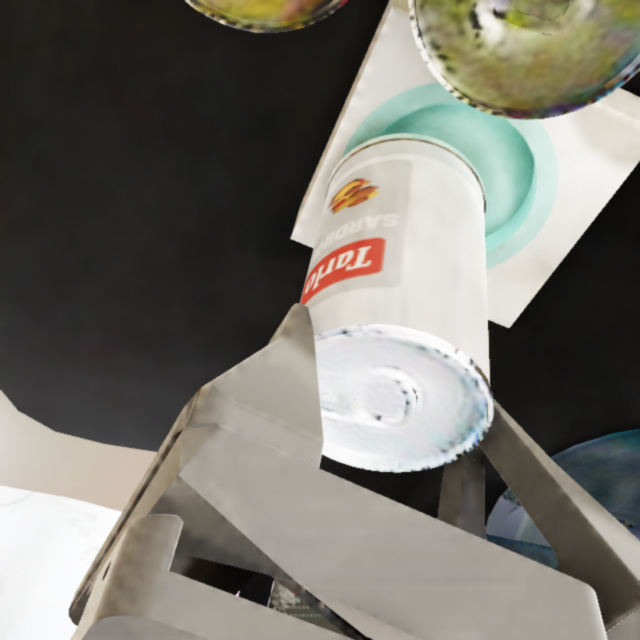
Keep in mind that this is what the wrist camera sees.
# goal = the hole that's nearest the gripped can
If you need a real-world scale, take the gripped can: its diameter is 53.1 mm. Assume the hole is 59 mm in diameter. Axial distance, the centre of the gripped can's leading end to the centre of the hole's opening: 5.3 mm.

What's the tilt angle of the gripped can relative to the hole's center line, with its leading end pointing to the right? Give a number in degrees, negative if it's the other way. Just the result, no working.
1
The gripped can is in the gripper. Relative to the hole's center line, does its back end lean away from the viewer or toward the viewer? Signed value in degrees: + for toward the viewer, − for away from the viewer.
-5
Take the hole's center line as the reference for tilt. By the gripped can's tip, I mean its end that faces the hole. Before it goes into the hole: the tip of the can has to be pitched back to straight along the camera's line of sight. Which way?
Away from the lens
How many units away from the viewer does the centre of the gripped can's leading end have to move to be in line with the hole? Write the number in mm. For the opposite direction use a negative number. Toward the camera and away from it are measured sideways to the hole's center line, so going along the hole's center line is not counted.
-3.5
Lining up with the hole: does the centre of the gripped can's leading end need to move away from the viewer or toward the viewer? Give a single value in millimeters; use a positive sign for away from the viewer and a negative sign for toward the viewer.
-3.5
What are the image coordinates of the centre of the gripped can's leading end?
(404, 205)
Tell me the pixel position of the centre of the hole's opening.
(445, 188)
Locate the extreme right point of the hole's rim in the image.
(536, 189)
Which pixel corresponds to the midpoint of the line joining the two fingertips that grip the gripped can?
(383, 366)
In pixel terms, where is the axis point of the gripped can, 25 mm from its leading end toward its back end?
(399, 251)
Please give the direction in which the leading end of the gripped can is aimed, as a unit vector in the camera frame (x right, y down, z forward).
[0.15, -0.69, 0.71]
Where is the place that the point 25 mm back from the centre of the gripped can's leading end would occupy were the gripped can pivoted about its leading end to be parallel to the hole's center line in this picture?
(401, 245)
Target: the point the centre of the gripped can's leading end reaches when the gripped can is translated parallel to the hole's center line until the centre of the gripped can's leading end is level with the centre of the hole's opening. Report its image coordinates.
(404, 197)
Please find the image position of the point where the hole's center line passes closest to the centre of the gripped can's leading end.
(445, 196)
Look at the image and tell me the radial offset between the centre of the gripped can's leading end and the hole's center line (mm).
13.8
